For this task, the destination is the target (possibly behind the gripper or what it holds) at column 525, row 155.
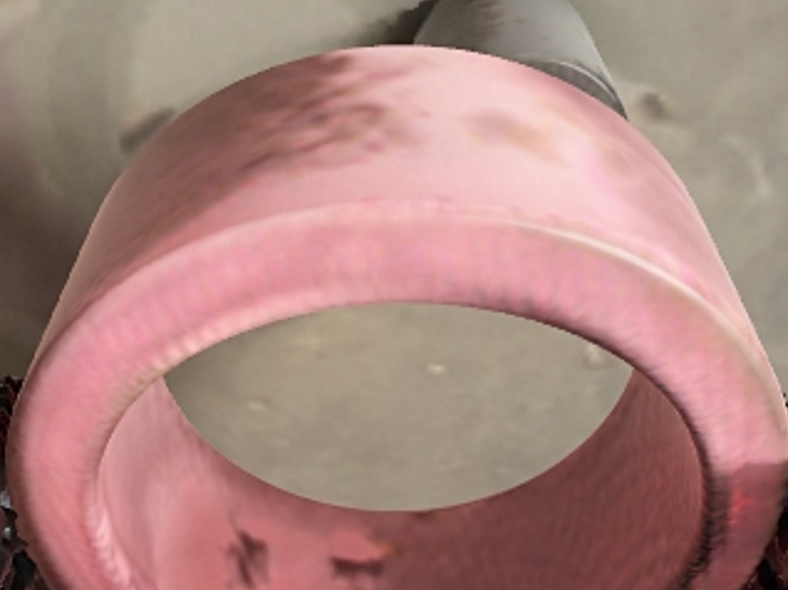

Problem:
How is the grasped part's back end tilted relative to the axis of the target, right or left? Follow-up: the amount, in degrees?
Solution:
0°
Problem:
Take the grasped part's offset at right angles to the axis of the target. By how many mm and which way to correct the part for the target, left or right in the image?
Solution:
17.6 mm right
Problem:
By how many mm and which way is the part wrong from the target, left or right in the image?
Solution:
17.6 mm left
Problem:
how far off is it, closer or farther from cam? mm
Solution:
farther, 6.2 mm
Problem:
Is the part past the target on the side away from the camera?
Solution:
Yes
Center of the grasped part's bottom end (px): [397, 343]
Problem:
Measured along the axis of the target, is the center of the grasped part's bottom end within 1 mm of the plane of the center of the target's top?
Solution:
No
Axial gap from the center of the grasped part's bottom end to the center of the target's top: 26.1 mm
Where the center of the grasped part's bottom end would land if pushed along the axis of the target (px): [395, 213]
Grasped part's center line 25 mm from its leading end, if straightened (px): [399, 522]
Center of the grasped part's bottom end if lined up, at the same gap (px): [555, 279]
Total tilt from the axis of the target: 1°
